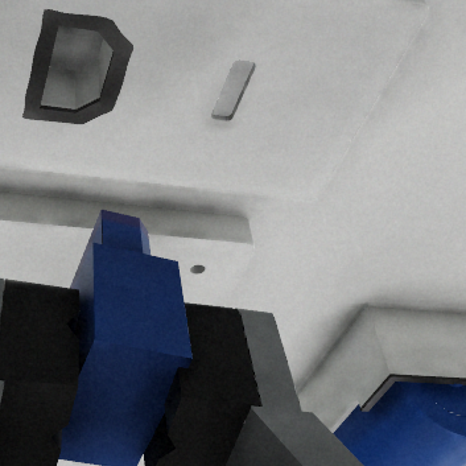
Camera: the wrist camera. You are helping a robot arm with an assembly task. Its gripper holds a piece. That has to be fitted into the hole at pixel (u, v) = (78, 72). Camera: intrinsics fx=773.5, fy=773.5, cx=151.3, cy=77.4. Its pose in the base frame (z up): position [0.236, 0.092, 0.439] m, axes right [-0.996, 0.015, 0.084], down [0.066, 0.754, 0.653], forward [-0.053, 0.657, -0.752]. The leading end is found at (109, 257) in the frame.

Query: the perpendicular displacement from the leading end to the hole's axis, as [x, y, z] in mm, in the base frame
[3.4, -12.1, 0.0]
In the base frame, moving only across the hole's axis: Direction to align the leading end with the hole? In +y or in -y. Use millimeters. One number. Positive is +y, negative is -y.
-12
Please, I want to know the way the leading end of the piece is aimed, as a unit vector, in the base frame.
[0.00, 0.21, -0.98]
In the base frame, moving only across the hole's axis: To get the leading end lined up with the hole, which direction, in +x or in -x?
+x
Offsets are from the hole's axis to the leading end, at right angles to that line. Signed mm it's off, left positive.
-4 mm
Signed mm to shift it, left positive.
4 mm
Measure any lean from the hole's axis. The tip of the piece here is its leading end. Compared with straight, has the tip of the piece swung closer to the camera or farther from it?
farther
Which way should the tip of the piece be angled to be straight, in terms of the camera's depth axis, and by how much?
Toward the camera, 12.0°
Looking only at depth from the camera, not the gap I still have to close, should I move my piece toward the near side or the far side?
Toward the near side.
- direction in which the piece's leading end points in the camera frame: [-0.08, -0.48, 0.87]
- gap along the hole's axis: 29 mm
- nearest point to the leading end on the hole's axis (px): (80, 207)
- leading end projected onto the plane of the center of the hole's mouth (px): (102, 122)
